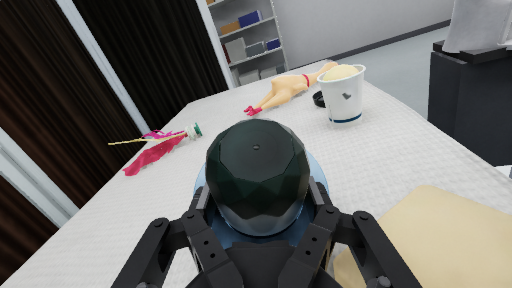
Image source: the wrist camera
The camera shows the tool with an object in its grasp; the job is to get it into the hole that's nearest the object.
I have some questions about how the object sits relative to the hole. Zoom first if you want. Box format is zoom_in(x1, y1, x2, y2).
zoom_in(180, 108, 360, 288)
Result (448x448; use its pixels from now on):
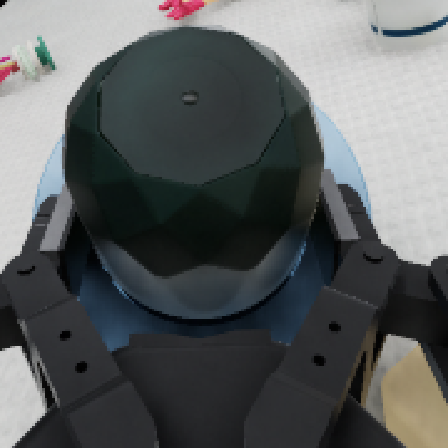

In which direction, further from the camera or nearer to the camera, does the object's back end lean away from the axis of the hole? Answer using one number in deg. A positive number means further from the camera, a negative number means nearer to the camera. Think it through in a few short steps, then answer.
If it were straight, the object would be seen about 16° from end-on
It's seen about 22° from end-on
Its back end leans 22 - 16 = 6° further from the camera, so its leading end points nearer to the camera
So: +6

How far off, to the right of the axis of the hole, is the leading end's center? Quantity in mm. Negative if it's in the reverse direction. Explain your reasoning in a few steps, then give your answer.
Leading end at [198, 201], hole at [199, 206]
Gap along the axis ≈ 3.8 mm
Pushed straight in, it lands at [199, 204]
Its miss has a component of 0.0 px to the left
Scale that way ≈ 2.84 px/mm
Offset = 0.0 / 2.84 = 0.0 mm
So: 0.0

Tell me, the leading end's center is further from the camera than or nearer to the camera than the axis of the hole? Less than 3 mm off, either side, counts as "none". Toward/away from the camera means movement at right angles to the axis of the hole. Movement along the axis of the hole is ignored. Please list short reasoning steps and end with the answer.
Leading end at [198, 201], hole at [199, 206]
Gap along the axis ≈ 3.8 mm
Pushed straight in, it lands at [199, 204]
Its miss has a component of 2.3 px further from the camera
Scale that way ≈ 2.8 px/mm
Offset = 2.3 / 2.8 = 0.8 mm
So: none
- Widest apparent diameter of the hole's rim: 218 px
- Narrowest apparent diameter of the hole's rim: 215 px
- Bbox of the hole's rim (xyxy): [91, 108, 308, 325]
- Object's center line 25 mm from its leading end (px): [195, 170]
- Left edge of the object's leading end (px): [89, 214]
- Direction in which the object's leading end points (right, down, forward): [0.05, 0.55, 0.83]
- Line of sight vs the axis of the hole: 16 deg
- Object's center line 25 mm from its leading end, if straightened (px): [195, 178]
